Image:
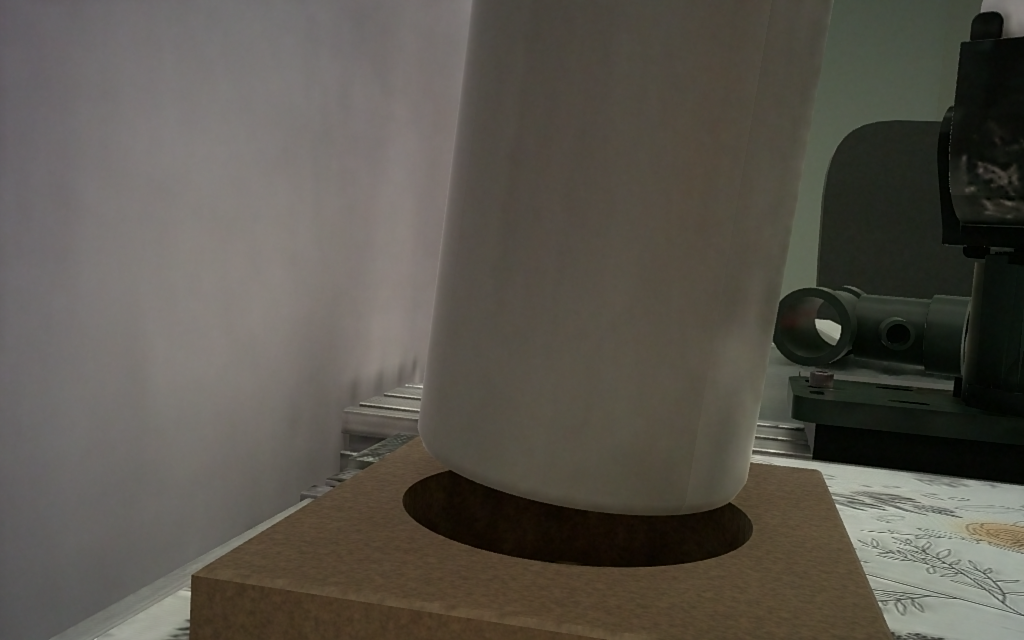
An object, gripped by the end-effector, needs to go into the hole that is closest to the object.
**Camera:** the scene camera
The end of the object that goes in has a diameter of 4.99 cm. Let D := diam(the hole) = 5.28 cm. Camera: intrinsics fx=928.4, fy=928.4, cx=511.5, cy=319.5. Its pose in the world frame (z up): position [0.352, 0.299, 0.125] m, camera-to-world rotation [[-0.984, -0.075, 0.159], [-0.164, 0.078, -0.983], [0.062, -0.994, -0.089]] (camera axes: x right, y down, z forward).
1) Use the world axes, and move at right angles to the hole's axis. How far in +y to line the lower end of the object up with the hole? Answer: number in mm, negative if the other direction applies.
0.6
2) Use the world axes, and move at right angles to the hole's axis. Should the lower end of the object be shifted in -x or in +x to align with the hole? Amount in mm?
-x, 0.1 mm
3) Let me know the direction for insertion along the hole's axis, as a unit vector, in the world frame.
[0.00, 0.00, -1.00]
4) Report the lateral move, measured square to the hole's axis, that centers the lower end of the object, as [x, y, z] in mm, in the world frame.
[-0.1, 0.6, 0.0]
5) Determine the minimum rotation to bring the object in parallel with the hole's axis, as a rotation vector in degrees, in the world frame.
[2, 5, 0]
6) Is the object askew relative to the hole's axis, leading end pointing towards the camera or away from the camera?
Away
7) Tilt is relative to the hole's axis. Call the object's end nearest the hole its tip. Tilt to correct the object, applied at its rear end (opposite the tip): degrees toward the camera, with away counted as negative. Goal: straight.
-3°
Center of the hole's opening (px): (575,505)
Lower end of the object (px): (578,456)
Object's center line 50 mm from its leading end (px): (629,126)
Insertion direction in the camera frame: [-0.06, 0.99, 0.09]
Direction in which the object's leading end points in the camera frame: [-0.14, 0.98, 0.14]
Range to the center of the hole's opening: 14.5 cm
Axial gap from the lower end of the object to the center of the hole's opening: 7.5 mm
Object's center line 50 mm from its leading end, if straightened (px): (601,125)
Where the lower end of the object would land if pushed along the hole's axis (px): (575,504)
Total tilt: 5°
